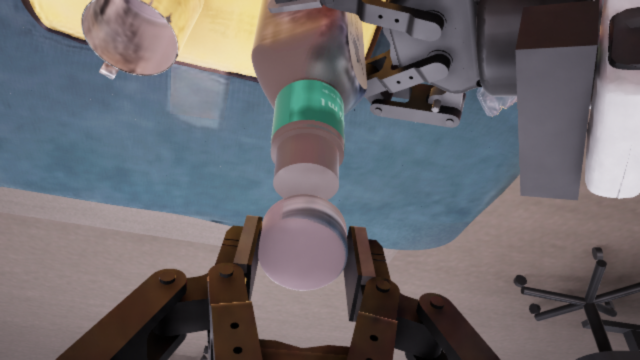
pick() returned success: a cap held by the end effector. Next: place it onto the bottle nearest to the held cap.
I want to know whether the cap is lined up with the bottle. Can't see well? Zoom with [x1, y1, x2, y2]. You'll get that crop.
[200, 140, 370, 310]
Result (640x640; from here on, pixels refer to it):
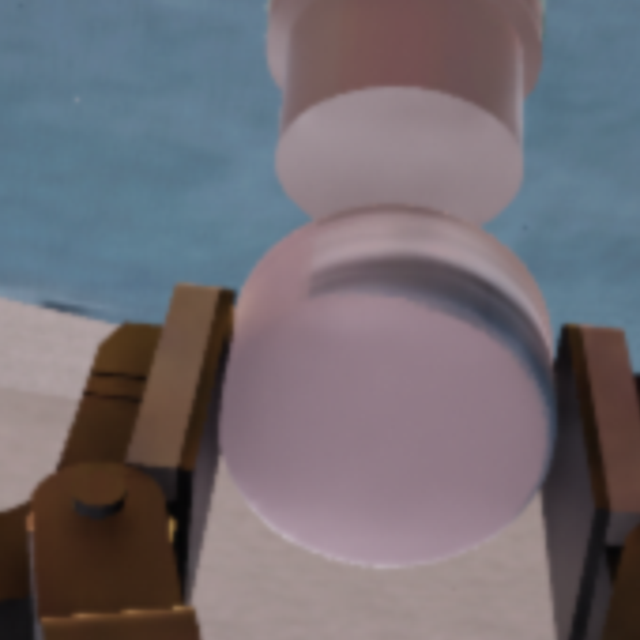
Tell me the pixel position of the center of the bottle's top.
(400, 170)
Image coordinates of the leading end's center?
(391, 341)
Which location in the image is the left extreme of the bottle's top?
(274, 163)
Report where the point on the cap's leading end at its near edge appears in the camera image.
(399, 201)
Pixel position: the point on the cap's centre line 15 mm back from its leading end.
(388, 413)
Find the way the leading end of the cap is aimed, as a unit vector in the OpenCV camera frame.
[0.00, -0.45, 0.89]
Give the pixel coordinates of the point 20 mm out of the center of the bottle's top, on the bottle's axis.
(392, 300)
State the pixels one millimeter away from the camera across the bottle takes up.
4.9
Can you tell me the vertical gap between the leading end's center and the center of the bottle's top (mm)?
20.6
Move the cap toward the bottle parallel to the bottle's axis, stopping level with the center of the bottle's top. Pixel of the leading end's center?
(399, 208)
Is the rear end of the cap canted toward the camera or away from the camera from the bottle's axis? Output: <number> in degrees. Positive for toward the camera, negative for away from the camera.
24
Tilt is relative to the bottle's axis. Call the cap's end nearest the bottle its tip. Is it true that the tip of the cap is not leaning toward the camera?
Yes
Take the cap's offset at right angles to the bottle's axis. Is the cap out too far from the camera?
Yes
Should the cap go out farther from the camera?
No
